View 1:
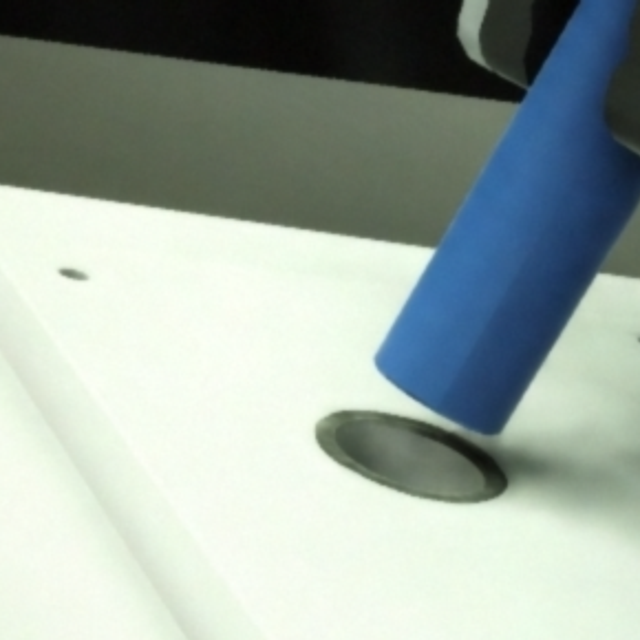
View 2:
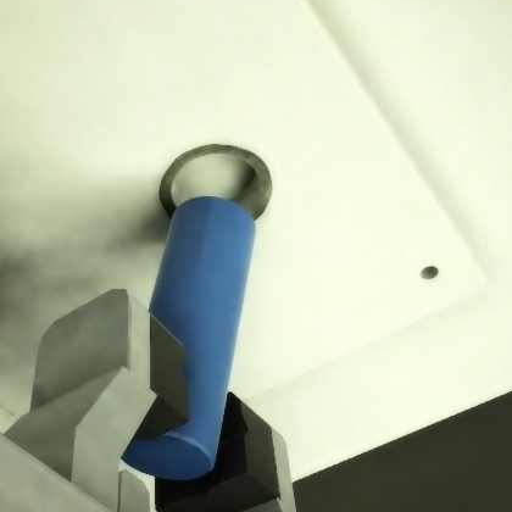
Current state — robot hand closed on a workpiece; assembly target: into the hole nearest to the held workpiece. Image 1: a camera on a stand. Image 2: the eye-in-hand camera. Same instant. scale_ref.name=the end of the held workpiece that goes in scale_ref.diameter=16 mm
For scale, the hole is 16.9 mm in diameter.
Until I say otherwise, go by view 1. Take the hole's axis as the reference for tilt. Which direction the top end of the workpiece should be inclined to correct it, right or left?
It should be inclined to the left.

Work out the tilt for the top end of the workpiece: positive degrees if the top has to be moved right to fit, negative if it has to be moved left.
-12.3°

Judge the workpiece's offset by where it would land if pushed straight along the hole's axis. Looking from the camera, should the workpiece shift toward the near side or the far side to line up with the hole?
Near side

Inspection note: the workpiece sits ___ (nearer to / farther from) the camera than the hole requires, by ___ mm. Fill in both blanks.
Farther from, 3.5 mm

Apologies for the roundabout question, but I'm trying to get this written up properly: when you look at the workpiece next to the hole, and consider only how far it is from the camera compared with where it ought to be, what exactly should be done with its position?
Move it closer to the camera

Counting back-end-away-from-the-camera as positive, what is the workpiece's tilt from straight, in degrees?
9.3 degrees

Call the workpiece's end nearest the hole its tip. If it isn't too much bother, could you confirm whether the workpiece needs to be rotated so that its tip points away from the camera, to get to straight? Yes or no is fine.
Yes

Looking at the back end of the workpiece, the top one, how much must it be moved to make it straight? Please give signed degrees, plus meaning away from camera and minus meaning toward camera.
-9.3°
